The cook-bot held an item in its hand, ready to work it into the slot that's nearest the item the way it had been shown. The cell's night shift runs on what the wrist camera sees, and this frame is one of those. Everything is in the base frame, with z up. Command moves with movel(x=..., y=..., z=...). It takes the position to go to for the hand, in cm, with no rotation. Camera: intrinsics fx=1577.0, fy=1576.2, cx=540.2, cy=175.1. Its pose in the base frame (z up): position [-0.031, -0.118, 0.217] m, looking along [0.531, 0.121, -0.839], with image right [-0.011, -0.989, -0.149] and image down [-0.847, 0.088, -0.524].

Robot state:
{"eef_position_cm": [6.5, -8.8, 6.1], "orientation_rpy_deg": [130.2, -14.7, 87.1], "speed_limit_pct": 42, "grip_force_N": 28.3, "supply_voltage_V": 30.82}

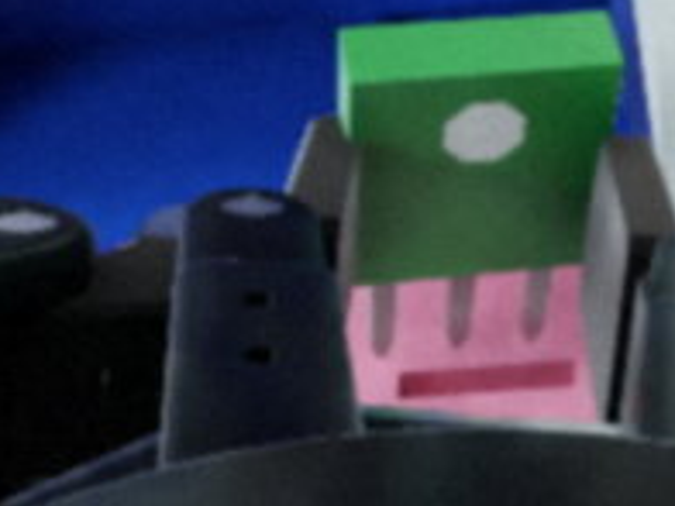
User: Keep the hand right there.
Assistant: movel(x=6.5, y=-8.8, z=6.1)

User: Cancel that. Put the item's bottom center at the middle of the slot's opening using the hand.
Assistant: movel(x=6.5, y=-9.0, z=5.0)
